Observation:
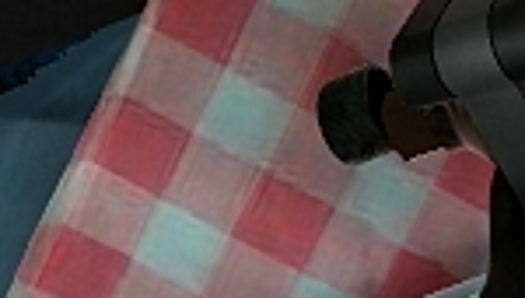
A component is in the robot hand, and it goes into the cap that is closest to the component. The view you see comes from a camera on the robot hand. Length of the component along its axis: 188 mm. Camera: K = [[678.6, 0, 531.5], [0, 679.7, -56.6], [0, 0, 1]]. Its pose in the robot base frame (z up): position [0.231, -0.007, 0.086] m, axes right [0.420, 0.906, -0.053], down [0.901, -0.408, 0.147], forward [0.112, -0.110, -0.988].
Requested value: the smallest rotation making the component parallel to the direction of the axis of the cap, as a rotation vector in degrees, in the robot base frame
[-4, 0, 0]

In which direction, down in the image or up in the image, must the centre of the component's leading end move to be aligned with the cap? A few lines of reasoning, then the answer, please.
Leading end at (401, 125), cap at (386, 104)
Gap along the axis ≈ 3.2 mm
Pushed straight in, it lands at (391, 129)
Its miss has a component of 25.4 px down in the image
Scale that way ≈ 3.2 px/mm
Offset = 25.4 / 3.2 = 7.9 mm
So: Up

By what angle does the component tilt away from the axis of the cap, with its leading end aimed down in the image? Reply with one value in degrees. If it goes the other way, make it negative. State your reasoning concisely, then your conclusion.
Leading end at (401, 125)
10 mm back along its center line: (429, 114)
If it were straight, that would be at (429, 113)
The difference has a component of 0.8 px down in the image
At about 3.27 px/mm, that's 0.8 / 3.27 = 0.2 mm
Its tail end leans asin(0.2 / 10) = 1° that way, so its leading end points up in the image
So: -1

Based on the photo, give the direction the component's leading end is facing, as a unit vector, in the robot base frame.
[-0.01, -1.00, -0.07]
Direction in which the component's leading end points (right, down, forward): [-0.90, 0.39, 0.18]
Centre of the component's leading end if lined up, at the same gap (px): (395, 100)
